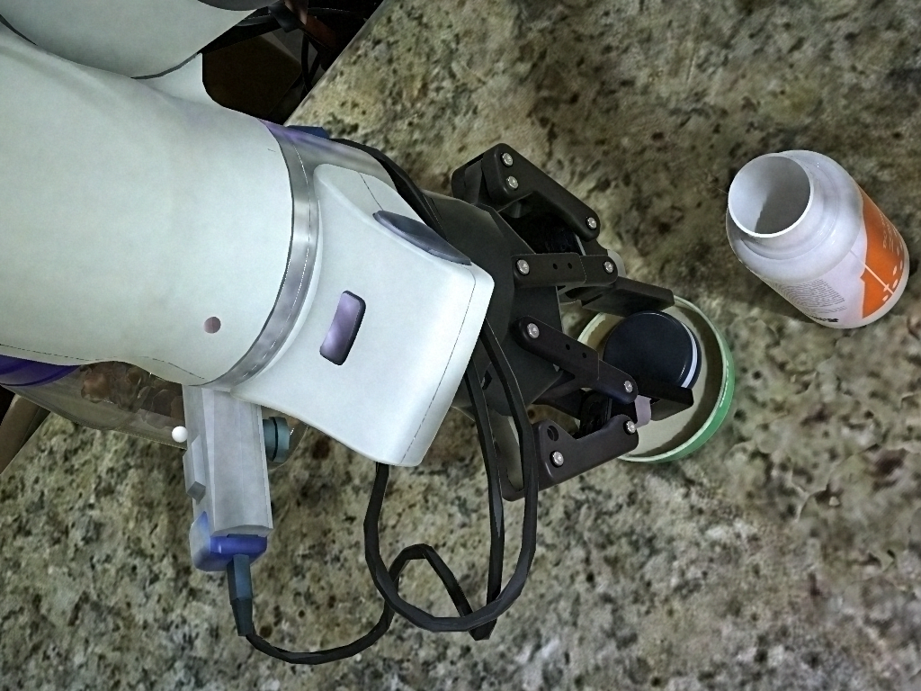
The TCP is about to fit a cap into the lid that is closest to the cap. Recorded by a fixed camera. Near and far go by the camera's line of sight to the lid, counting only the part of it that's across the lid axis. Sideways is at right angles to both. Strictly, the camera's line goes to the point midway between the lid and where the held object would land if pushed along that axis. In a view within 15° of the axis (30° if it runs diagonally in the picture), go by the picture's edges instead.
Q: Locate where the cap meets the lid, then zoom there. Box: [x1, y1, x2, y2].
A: [470, 200, 830, 560]
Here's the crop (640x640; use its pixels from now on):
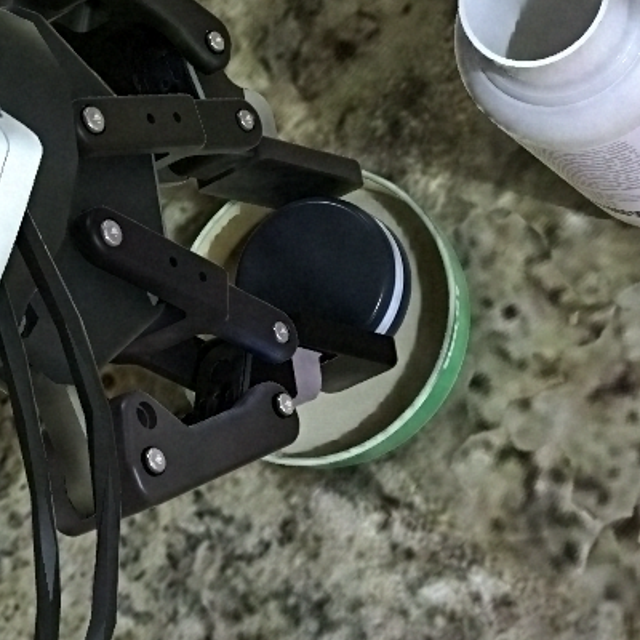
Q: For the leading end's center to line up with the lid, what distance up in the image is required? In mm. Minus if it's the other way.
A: -7.5
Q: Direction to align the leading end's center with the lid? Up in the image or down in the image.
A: Down
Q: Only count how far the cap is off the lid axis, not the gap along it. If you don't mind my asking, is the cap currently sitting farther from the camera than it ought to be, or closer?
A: closer
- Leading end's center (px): (333, 290)
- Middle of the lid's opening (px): (308, 312)
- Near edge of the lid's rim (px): (428, 378)
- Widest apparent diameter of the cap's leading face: 169 px
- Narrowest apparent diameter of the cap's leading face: 151 px
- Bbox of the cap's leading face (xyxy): [257, 209, 412, 373]
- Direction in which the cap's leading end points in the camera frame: [0.51, 0.23, 0.83]
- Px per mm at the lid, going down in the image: 4.2
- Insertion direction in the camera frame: [0.49, 0.22, 0.84]
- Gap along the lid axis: 2.2 mm
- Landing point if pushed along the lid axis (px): (336, 292)
